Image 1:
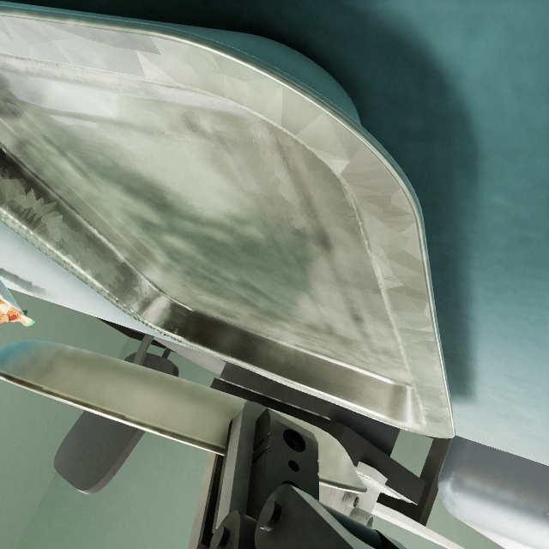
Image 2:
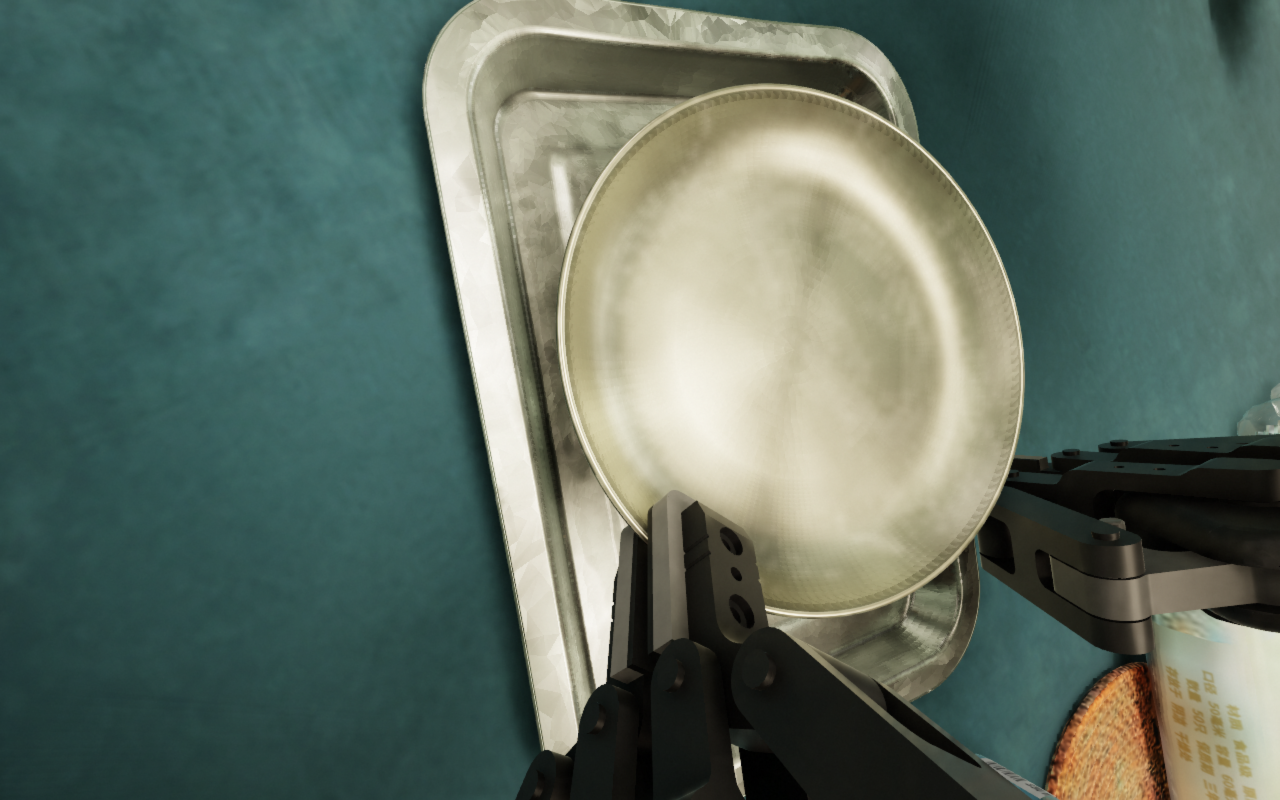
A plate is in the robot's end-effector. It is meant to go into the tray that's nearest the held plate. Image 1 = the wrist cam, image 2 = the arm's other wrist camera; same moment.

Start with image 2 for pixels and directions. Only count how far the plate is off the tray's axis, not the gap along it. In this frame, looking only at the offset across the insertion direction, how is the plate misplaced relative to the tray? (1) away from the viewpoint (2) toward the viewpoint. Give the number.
2
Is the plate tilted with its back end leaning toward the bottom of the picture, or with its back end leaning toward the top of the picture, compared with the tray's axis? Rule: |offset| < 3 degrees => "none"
up
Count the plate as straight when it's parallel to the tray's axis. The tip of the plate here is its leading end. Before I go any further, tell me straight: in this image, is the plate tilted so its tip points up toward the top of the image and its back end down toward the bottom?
No
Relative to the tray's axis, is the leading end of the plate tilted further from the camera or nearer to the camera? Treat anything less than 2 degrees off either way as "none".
further
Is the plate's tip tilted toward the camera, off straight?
No.
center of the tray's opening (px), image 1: (189, 285)
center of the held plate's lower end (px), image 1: (186, 384)
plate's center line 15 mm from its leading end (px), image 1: (172, 426)
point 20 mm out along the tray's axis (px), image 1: (163, 336)
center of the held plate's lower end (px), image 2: (792, 350)
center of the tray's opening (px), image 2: (760, 394)
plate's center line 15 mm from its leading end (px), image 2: (824, 339)
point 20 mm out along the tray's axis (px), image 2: (800, 392)
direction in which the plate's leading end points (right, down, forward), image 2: [-0.30, 0.11, 0.95]
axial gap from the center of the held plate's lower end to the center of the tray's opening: 31 mm
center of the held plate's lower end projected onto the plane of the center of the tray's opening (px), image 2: (731, 360)
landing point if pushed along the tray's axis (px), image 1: (224, 307)
